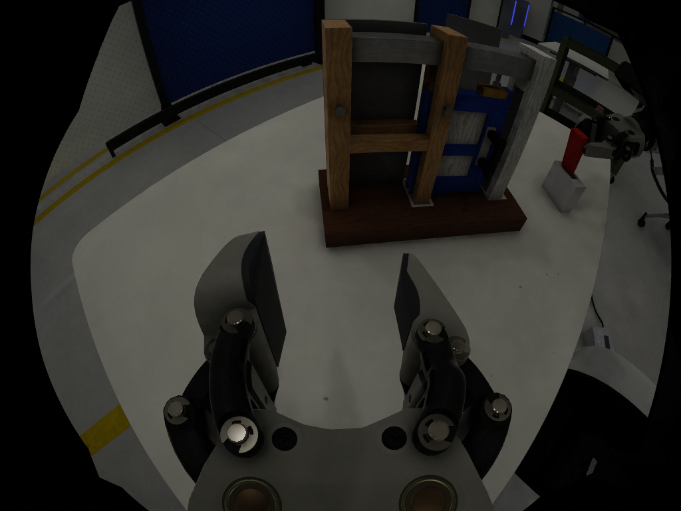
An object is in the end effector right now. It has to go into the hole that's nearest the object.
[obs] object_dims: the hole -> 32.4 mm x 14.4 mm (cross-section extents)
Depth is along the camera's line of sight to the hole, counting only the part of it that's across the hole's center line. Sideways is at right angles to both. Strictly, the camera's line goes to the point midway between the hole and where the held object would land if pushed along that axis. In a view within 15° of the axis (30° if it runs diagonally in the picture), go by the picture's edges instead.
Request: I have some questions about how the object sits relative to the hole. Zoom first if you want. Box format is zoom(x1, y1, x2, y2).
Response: zoom(520, 110, 620, 210)
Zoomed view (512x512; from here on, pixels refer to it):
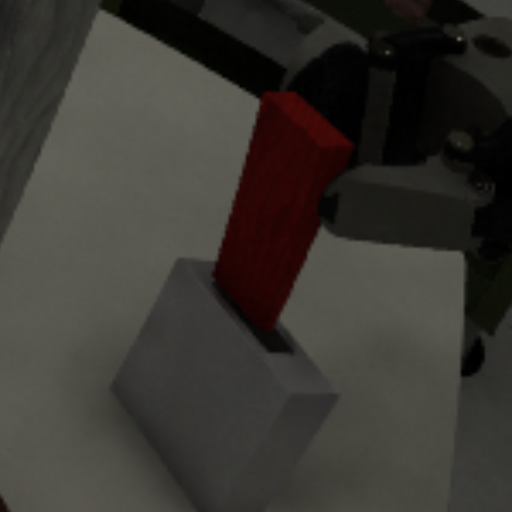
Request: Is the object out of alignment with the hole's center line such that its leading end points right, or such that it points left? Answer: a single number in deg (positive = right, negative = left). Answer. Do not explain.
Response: 7
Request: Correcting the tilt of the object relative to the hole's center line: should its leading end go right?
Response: no
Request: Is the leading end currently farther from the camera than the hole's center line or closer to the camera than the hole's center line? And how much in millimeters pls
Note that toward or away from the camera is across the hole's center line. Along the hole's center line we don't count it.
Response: Unclear from this view: probably between 4.0 mm closer and 8.0 mm farther. A closer look or another angle would help.
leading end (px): (241, 304)
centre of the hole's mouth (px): (253, 317)
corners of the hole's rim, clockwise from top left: (209, 282), (238, 284), (297, 354), (268, 352)
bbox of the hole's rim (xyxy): [209, 282, 297, 354]
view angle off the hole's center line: 66°
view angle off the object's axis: 59°
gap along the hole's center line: 0.9 mm
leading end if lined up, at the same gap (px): (254, 315)
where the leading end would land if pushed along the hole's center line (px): (240, 306)
